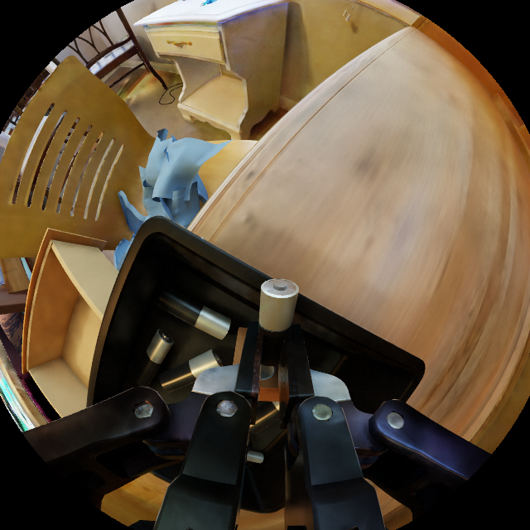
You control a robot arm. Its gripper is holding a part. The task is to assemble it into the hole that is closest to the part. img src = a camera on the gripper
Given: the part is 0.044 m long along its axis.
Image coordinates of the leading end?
(269, 358)
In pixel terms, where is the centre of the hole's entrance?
(259, 368)
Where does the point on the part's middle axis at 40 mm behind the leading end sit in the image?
(279, 293)
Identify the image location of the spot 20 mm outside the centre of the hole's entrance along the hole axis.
(261, 346)
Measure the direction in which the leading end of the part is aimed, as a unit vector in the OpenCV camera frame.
[-0.06, 0.84, 0.55]
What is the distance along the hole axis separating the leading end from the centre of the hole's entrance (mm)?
8.5 mm
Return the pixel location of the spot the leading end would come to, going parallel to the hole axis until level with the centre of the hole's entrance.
(268, 367)
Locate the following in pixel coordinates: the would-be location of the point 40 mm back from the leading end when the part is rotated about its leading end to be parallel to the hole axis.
(281, 292)
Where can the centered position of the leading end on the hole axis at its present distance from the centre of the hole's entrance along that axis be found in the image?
(260, 360)
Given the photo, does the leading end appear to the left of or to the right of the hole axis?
Right
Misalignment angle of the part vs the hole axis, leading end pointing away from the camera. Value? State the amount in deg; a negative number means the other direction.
+1
